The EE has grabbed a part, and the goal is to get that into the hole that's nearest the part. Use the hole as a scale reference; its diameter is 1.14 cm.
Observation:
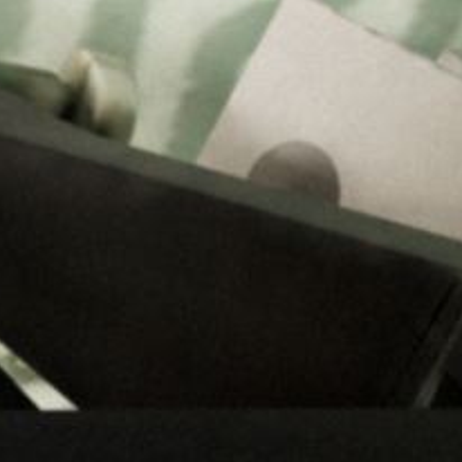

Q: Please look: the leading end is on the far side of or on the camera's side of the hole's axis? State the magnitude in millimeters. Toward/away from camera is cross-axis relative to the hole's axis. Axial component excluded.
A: far side, 1 mm

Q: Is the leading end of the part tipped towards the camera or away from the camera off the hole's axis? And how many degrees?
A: towards, 19 degrees

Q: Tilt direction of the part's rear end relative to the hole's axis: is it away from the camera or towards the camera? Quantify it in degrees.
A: away, 19 degrees

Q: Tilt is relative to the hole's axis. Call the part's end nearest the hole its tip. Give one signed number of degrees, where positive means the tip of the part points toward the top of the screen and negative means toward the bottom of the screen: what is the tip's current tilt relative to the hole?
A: 7

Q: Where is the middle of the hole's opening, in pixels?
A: (288, 199)

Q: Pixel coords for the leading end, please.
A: (115, 120)

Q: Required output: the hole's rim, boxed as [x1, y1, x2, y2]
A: [239, 139, 340, 259]

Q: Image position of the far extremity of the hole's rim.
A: (243, 183)

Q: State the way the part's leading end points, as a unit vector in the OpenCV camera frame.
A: [0.84, 0.18, 0.51]

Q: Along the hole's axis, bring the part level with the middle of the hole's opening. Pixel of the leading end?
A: (287, 181)
